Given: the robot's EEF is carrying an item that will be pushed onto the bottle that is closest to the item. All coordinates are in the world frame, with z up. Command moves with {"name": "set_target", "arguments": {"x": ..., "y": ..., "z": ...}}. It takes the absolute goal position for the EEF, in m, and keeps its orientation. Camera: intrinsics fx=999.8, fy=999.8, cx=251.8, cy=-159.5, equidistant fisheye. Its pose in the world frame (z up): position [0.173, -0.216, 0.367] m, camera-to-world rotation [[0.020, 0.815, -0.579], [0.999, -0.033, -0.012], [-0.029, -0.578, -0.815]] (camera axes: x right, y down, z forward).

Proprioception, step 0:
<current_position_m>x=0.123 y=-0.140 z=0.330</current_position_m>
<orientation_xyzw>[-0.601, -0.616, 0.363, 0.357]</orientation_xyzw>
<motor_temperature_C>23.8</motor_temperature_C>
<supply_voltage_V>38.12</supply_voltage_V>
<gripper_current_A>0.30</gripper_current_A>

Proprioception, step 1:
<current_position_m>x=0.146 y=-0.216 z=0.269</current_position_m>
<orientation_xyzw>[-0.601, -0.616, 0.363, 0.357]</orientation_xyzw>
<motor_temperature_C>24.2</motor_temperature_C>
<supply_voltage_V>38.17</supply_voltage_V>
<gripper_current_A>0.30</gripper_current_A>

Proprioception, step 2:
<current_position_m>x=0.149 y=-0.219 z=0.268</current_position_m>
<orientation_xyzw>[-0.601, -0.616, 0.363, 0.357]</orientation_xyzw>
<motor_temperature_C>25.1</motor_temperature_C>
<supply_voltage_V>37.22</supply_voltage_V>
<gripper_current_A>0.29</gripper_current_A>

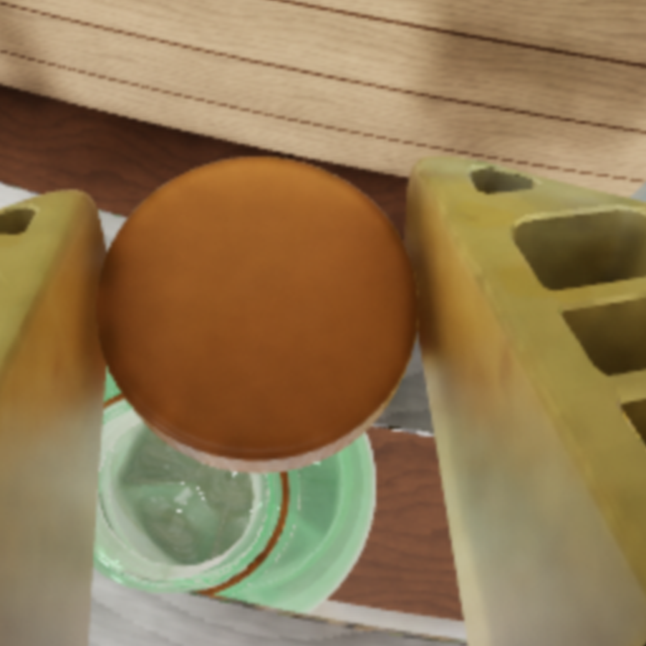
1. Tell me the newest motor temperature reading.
25.1 C

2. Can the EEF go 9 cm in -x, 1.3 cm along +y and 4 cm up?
{"name": "set_target", "arguments": {"x": 0.059, "y": -0.206, "z": 0.308}}

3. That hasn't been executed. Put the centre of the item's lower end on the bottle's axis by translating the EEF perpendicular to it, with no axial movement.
{"name": "set_target", "arguments": {"x": 0.167, "y": -0.231, "z": 0.268}}

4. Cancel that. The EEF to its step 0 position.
{"name": "set_target", "arguments": {"x": 0.123, "y": -0.140, "z": 0.330}}
